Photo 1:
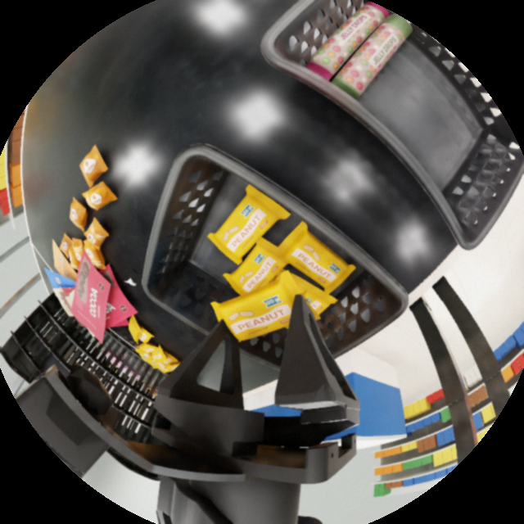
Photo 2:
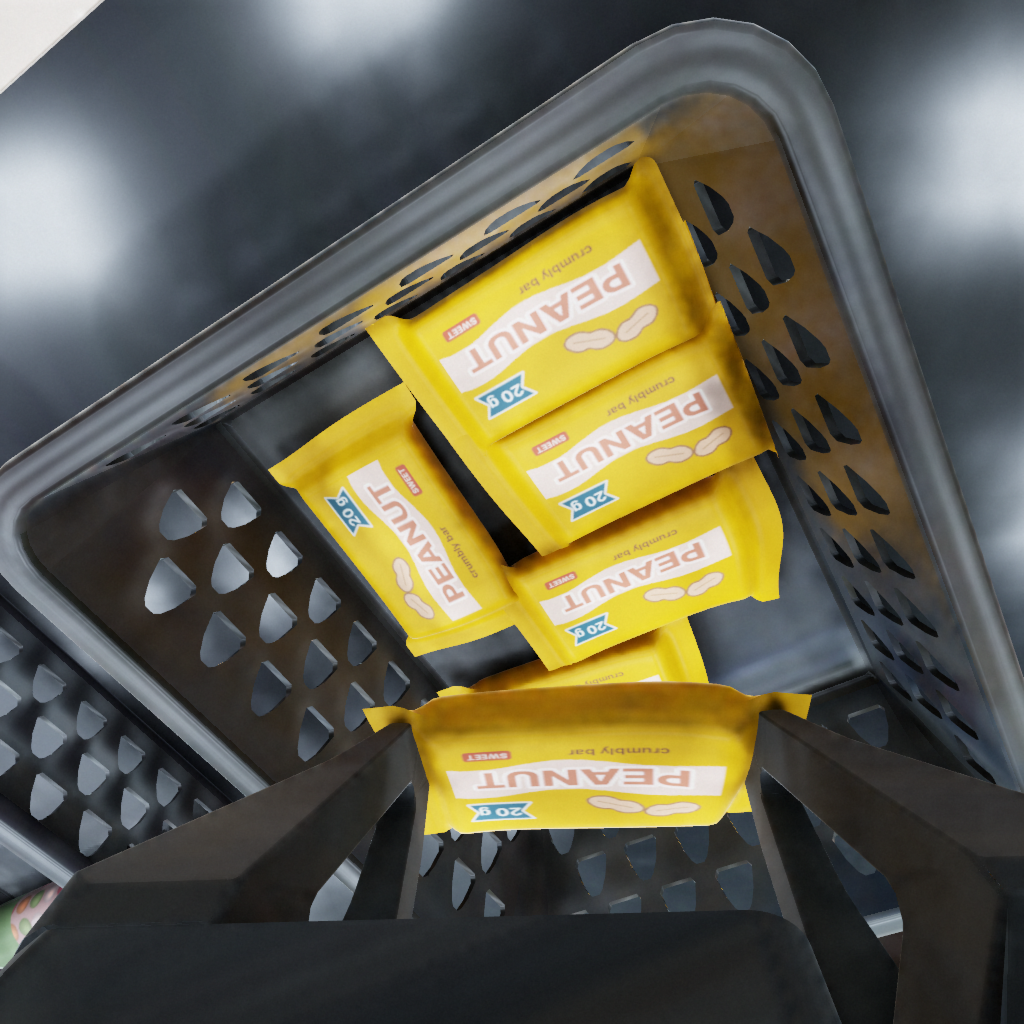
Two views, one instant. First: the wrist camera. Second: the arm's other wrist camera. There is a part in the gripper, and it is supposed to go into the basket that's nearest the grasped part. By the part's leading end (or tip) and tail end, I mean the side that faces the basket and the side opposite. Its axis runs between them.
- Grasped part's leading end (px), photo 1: (261, 307)
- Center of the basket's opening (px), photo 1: (260, 304)
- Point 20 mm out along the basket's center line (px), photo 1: (254, 324)
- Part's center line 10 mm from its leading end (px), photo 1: (258, 316)
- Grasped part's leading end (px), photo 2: (582, 732)
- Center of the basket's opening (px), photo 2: (590, 724)
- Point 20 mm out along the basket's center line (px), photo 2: (596, 808)
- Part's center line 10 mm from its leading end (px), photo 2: (584, 778)
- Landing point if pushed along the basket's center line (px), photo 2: (581, 720)
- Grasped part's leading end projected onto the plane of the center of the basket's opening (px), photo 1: (262, 305)

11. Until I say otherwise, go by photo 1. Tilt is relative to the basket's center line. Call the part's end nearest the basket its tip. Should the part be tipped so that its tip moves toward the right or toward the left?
Its tip should move toward the left.

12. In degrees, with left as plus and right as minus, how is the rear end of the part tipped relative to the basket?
+4.4°

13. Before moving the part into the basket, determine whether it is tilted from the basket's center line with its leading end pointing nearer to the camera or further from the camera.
Further

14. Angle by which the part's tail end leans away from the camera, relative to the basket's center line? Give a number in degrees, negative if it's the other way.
-6.5

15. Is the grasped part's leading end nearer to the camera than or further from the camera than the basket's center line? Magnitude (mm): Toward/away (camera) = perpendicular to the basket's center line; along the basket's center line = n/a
Nearer, 0.4 mm
